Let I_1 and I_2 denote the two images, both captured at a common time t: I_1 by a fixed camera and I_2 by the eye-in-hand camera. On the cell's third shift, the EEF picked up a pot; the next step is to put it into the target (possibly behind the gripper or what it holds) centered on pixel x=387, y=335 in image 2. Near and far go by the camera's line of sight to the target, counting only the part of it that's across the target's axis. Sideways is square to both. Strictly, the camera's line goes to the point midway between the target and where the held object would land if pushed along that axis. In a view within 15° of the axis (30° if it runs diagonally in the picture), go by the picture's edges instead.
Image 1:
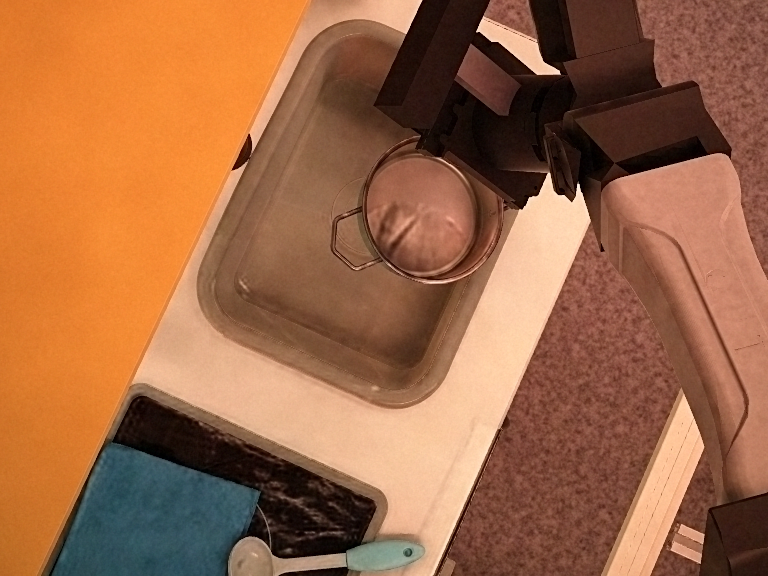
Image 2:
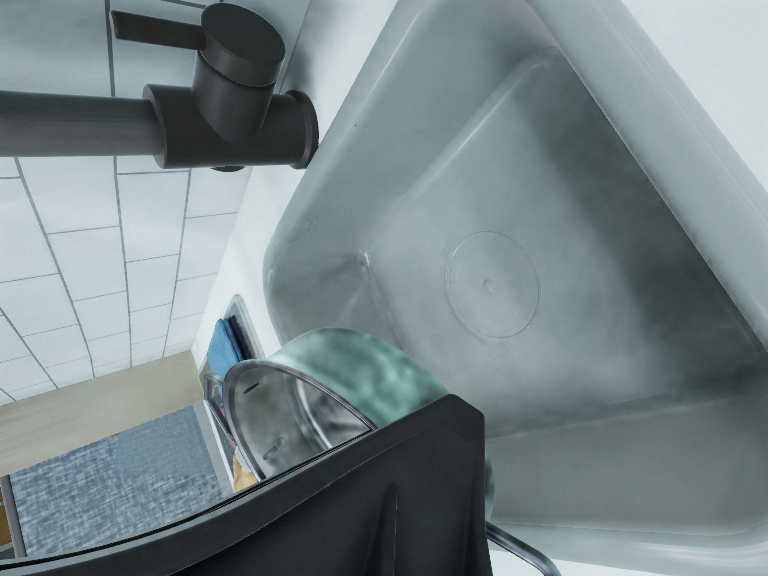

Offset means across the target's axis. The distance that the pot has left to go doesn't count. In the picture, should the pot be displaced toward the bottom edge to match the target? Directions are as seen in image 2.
No
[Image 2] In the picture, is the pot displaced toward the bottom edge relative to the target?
Yes
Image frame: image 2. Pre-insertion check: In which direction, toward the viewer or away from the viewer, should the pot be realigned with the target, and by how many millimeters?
Away from the viewer, 5.1 mm
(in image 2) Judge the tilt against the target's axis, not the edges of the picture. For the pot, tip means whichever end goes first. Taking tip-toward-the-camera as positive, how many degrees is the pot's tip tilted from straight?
-6 degrees
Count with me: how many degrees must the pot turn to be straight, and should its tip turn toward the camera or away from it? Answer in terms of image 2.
6 degrees, toward the camera.
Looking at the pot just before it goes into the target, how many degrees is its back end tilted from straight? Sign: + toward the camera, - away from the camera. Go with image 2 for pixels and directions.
+6°
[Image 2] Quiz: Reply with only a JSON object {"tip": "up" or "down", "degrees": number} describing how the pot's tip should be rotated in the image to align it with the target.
{"tip": "down", "degrees": 16}
